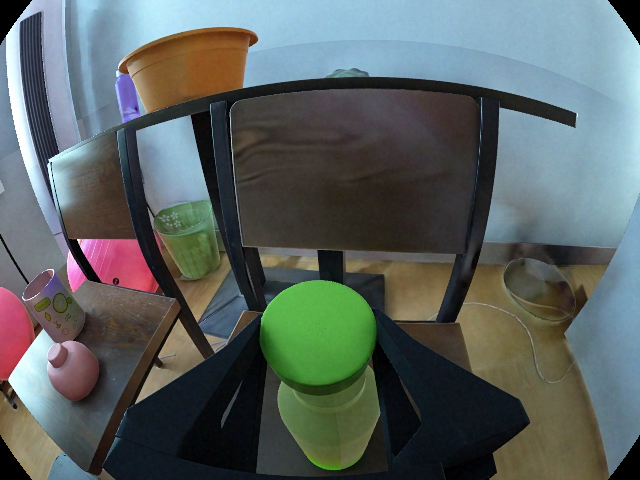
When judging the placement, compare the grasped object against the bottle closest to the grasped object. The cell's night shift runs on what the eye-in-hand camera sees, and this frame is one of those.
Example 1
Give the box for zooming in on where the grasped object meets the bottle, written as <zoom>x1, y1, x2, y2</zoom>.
<zoom>240, 290, 410, 460</zoom>
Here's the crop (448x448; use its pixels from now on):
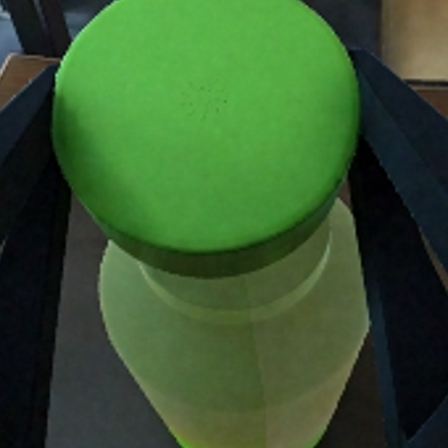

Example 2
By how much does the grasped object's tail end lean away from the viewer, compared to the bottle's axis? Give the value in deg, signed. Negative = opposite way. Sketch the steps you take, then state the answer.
If it were straight, the grasped object would be seen about 33° from end-on
It's seen about 21° from end-on
Its tail end leans 33 - 21 = 12° toward the viewer, so its bottom points away from the viewer
=> -12

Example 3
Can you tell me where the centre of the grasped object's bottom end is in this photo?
[209, 149]

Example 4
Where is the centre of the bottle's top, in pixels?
[230, 217]

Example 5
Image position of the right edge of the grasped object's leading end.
[342, 131]

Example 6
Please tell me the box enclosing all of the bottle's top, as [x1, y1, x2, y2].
[129, 135, 332, 310]

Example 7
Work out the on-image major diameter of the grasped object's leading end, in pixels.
268 px

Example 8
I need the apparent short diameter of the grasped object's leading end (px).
243 px

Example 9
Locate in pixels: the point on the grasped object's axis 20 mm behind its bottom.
[204, 103]

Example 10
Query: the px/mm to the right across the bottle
4.9

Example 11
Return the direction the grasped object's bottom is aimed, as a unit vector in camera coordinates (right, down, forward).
[0.04, 0.70, 0.71]

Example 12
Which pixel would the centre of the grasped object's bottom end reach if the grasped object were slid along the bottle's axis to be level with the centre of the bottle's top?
[217, 210]
